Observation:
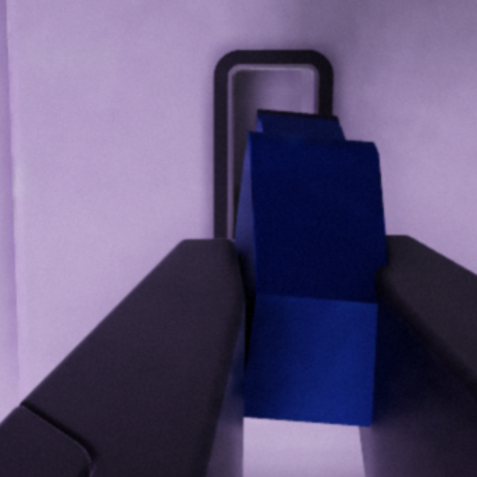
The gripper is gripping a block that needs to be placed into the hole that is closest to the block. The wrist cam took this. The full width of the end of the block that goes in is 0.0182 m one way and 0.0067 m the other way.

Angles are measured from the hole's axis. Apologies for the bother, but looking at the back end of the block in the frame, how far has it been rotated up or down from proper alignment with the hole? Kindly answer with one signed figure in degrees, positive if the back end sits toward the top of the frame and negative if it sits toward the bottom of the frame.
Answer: -10°

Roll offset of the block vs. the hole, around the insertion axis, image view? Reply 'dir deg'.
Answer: cw 6

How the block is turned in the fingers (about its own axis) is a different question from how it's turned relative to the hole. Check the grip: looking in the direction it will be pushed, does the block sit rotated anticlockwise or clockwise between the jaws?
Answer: It sits rotated clockwise between the jaws.
